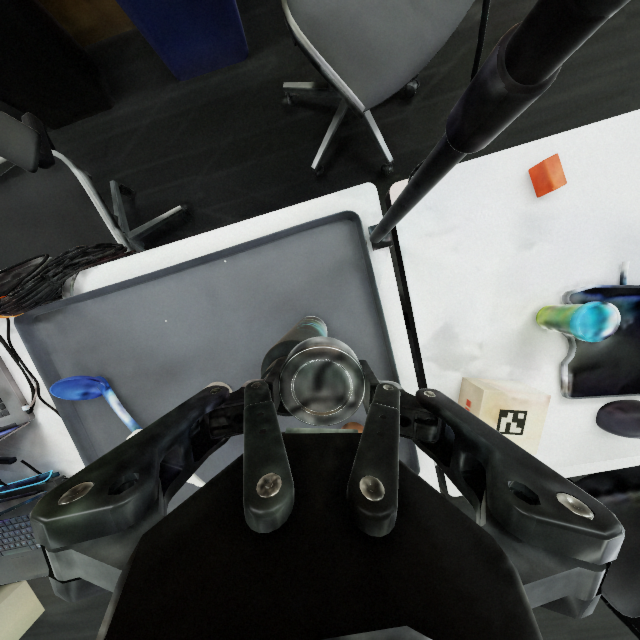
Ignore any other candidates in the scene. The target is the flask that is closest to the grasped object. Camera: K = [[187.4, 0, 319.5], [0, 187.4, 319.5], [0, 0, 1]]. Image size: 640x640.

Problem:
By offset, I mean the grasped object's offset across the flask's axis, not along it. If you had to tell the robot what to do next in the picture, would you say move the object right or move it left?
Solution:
I'd say move it left.

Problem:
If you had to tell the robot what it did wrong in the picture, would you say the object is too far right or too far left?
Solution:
I'd say it's too far right.

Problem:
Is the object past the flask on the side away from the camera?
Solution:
No

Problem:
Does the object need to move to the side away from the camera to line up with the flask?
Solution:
Yes
